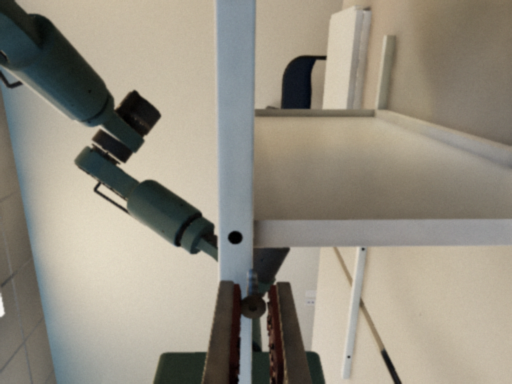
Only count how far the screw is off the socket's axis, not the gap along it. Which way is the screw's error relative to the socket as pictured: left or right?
Right
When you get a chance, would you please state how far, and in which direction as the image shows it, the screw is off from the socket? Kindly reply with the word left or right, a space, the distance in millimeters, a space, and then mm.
right 7.4 mm
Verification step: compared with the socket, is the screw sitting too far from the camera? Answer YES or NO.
YES
